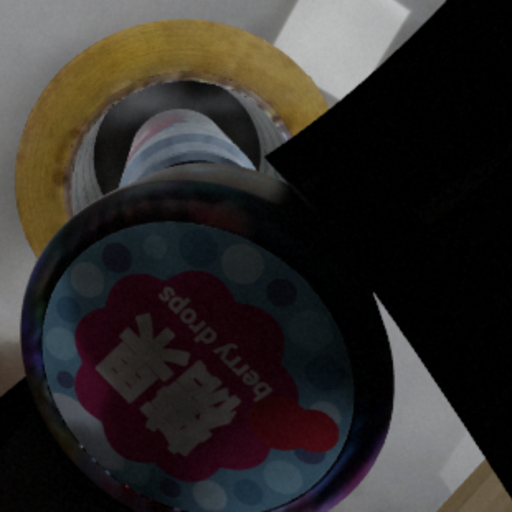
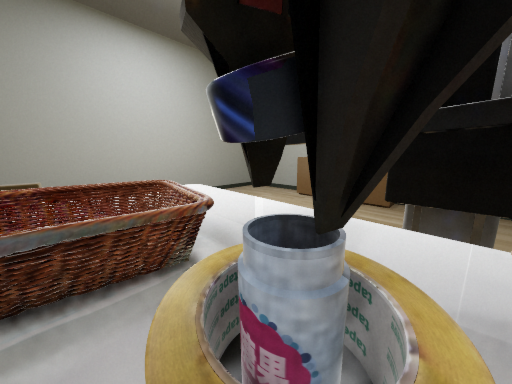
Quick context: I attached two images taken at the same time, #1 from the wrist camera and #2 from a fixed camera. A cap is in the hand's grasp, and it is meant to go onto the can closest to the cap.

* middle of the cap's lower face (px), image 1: (212, 309)
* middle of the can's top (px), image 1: (195, 225)
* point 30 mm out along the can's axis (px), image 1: (210, 287)
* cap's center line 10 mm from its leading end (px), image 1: (197, 343)
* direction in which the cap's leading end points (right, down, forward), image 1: [0.24, -0.17, 0.95]
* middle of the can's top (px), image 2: (291, 227)
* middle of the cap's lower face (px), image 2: (286, 121)
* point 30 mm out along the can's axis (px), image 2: (293, 152)
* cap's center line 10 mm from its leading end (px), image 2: (281, 91)
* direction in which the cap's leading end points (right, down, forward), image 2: [0.23, 0.87, 0.44]
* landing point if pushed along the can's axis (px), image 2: (284, 228)
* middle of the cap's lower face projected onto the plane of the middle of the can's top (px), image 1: (191, 216)
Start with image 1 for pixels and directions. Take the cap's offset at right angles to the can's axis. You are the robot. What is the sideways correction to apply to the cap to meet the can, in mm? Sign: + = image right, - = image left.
+0.7 mm
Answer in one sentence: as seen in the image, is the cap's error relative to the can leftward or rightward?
Its error is leftward.
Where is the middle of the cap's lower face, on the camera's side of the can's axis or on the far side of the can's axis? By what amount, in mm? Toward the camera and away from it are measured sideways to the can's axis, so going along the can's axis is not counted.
2.9 mm to the camera's side
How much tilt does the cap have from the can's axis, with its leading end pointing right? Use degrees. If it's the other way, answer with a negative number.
+17.8
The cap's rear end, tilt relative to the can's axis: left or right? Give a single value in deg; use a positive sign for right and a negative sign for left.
-17.8
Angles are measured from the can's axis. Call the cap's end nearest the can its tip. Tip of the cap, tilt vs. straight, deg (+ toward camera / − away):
-11.1°
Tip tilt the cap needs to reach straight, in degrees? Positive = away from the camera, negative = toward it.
-11.1°
